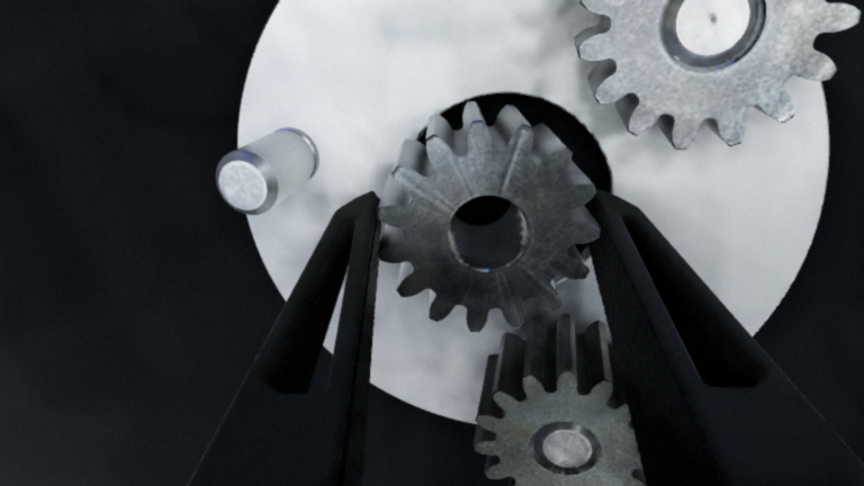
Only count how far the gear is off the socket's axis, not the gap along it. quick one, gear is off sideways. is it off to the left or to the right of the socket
to the left
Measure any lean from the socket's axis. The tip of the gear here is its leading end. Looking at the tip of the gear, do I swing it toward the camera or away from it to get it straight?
Toward
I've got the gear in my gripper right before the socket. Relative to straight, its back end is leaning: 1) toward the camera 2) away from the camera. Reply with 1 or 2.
1
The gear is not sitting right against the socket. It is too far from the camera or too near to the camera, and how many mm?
Too near to the camera, by 1.4 mm.
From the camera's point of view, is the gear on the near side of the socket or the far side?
The near side.
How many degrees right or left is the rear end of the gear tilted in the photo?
9° right.
